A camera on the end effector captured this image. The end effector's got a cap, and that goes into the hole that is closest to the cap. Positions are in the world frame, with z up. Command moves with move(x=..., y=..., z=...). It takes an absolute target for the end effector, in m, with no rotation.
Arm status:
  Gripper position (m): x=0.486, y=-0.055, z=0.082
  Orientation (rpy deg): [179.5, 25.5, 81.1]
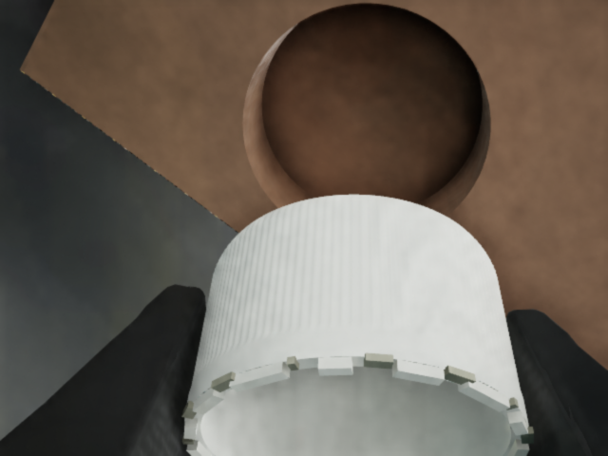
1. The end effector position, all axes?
x=0.486, y=-0.055, z=0.082
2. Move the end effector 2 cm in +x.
move(x=0.506, y=-0.055, z=0.082)
